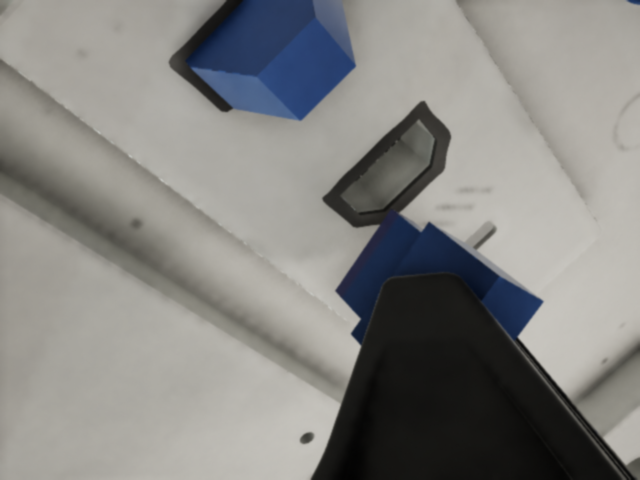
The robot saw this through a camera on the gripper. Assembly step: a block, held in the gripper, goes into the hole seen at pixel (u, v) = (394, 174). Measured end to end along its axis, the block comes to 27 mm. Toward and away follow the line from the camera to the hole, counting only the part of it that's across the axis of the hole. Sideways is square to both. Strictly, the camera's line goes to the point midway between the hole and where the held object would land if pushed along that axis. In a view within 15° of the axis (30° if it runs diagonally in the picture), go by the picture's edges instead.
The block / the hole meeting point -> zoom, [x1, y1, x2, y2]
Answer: [160, 20, 530, 390]
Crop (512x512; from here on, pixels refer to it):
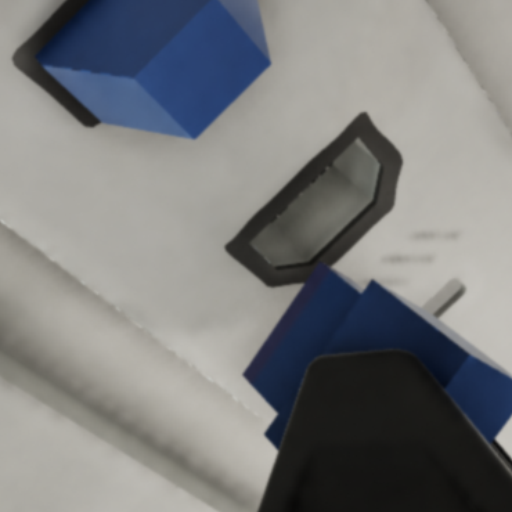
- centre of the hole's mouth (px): [324, 213]
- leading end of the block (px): [301, 329]
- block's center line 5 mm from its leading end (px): [324, 350]
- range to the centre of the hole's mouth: 12.5 cm
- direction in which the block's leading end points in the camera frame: [-0.46, -0.46, 0.75]
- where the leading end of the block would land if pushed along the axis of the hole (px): [270, 291]
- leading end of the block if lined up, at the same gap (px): [359, 247]

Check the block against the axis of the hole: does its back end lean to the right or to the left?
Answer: right

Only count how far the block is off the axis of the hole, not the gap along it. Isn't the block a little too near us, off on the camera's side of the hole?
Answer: No

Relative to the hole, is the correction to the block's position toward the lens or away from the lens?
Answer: Toward the lens

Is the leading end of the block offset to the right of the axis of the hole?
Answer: no

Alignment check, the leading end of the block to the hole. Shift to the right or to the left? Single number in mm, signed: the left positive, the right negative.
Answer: -11.6
